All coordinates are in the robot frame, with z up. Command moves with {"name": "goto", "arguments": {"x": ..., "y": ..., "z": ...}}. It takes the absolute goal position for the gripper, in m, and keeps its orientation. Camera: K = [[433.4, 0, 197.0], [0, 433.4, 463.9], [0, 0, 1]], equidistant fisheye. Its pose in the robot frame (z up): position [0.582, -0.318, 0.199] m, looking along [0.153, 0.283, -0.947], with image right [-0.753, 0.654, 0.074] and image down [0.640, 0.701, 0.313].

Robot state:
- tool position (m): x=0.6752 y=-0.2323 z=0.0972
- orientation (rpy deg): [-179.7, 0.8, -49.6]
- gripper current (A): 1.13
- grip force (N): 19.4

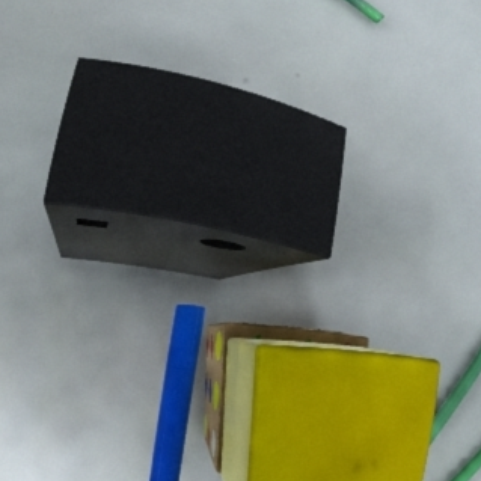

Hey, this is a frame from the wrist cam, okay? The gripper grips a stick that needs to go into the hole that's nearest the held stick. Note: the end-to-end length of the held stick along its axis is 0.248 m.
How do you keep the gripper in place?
{"name": "goto", "arguments": {"x": 0.6752, "y": -0.2323, "z": 0.0972}}
